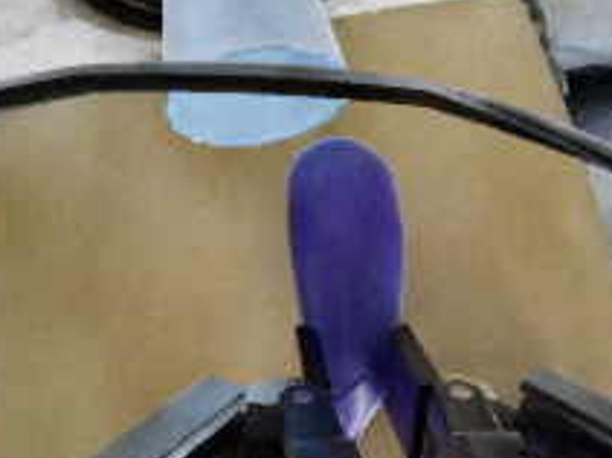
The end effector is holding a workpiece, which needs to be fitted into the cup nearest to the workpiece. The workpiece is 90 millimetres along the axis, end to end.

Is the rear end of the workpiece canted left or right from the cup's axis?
Left
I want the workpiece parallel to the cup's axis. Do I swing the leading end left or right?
Left
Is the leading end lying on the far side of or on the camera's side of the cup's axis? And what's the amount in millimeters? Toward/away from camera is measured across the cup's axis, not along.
19 mm to the far side
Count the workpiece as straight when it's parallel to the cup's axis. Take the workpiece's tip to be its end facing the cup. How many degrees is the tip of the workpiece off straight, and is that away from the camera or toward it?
10°, toward the camera
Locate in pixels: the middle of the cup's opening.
(259, 102)
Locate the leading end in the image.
(334, 138)
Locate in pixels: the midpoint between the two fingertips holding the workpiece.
(349, 350)
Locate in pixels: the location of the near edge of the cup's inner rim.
(243, 53)
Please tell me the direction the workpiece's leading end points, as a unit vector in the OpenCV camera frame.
[-0.07, -1.00, -0.02]
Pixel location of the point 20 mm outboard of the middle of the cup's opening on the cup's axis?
(272, 171)
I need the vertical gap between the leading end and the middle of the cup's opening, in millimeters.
5
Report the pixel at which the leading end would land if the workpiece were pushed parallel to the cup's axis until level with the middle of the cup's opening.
(330, 122)
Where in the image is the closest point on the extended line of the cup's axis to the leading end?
(262, 119)
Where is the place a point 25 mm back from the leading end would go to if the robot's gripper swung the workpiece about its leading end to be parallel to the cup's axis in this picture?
(352, 221)
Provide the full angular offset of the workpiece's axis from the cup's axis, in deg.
12
